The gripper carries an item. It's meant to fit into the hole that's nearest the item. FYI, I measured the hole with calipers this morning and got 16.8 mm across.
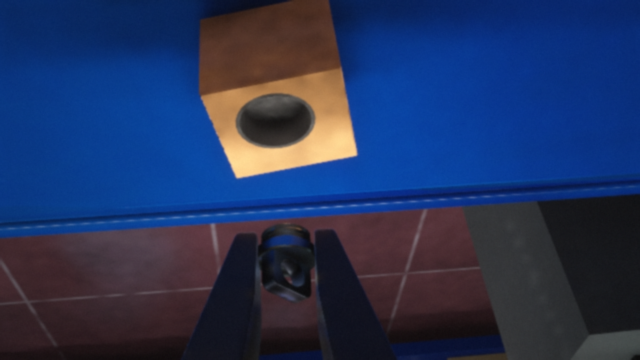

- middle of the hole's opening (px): [275, 122]
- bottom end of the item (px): [285, 235]
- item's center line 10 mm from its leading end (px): [286, 278]
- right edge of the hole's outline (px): [311, 119]
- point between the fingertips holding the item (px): [280, 242]
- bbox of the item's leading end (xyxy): [261, 222, 310, 248]
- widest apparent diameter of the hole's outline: 72 px
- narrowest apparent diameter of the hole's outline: 49 px
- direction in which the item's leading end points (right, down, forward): [-0.05, -0.79, 0.61]
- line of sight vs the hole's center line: 47°
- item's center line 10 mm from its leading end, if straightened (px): [289, 278]
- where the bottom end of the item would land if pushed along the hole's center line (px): [276, 127]
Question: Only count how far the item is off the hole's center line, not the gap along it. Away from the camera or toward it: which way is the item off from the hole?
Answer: away
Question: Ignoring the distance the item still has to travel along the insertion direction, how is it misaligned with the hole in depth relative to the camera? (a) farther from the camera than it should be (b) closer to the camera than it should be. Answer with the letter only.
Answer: a
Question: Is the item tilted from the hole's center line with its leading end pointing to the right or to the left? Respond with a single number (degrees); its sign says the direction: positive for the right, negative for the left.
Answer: 3
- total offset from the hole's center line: 1.9 mm
